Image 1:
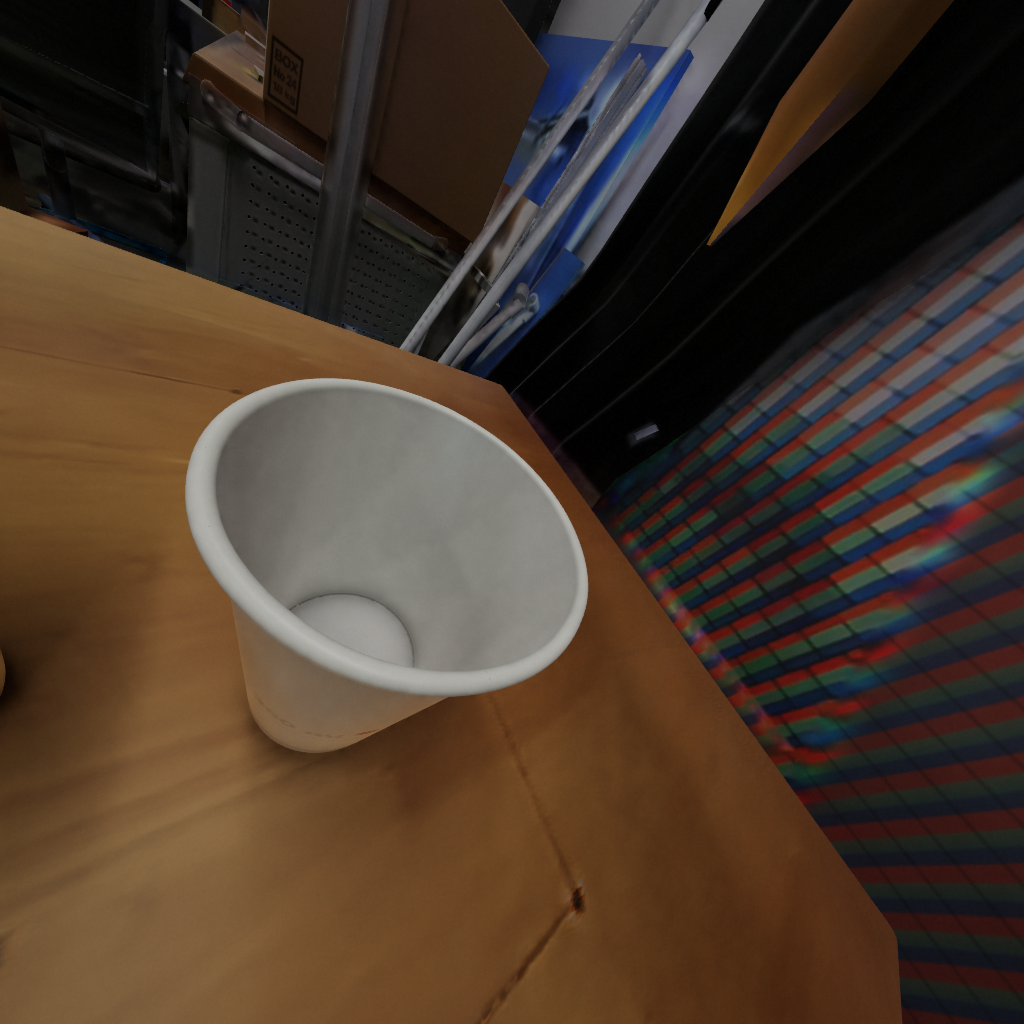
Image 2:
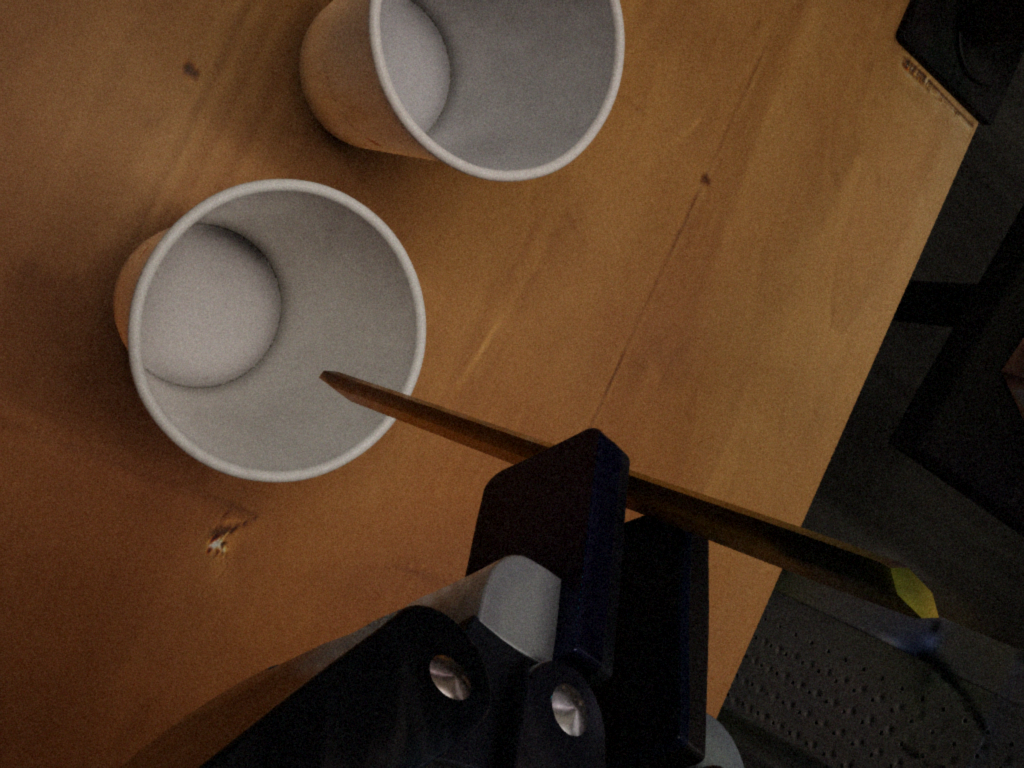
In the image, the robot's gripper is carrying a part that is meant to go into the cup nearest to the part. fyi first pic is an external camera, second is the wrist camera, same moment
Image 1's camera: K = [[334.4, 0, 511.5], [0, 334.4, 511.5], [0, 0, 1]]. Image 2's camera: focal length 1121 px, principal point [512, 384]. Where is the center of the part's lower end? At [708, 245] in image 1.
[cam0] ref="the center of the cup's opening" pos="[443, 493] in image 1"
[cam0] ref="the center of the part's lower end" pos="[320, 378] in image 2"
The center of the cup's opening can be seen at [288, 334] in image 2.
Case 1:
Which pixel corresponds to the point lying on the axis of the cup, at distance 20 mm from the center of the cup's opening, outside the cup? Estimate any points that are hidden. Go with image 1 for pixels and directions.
[483, 429]
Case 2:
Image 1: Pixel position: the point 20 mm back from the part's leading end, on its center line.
[864, 44]
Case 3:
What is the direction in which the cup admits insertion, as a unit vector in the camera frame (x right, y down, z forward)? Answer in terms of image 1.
[-0.53, 0.64, 0.56]
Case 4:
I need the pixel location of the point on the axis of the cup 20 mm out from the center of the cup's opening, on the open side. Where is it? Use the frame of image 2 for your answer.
[311, 342]
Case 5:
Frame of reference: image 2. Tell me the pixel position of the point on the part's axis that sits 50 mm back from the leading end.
[408, 409]
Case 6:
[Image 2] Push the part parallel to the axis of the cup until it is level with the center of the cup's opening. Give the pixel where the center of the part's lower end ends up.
[244, 348]
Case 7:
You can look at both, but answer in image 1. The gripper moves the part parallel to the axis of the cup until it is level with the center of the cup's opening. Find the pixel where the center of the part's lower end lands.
[489, 524]
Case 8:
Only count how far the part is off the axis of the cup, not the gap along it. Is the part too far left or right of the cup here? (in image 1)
right
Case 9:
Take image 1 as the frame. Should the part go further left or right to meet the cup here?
left
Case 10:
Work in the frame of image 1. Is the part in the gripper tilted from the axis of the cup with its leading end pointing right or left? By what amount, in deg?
right, 0.6 degrees
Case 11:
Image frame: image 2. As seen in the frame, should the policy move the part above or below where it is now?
Above
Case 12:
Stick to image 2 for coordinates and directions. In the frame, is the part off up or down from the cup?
down
